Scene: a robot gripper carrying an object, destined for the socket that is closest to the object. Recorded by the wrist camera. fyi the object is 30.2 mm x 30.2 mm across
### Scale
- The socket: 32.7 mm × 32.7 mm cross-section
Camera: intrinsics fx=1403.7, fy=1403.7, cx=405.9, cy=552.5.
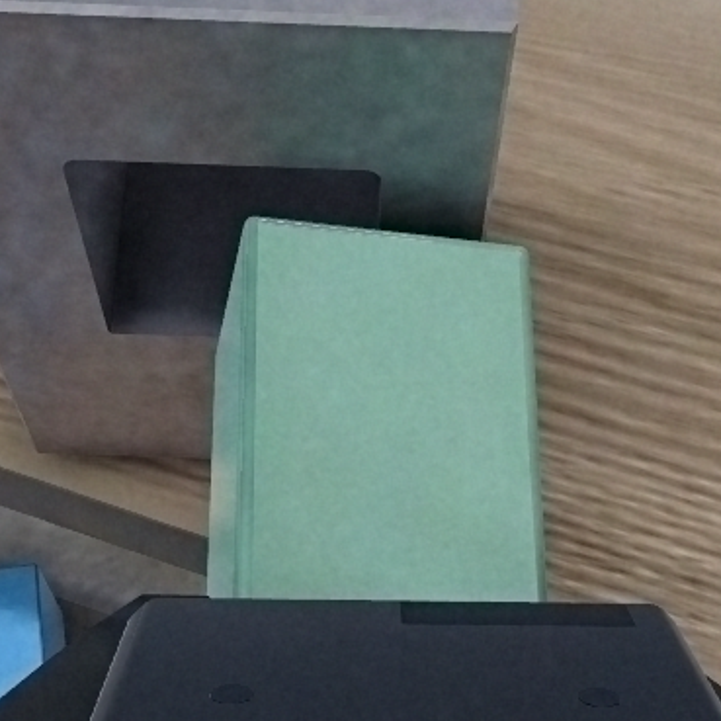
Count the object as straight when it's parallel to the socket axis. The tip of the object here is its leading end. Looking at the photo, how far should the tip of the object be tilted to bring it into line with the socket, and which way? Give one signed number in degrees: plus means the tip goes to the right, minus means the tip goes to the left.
2.2°

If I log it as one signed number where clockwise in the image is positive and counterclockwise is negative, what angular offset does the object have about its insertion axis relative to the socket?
10.7°

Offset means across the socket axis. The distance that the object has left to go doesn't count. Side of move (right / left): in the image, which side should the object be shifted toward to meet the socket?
Left

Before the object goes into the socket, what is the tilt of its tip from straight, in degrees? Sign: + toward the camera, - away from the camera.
+3.1°
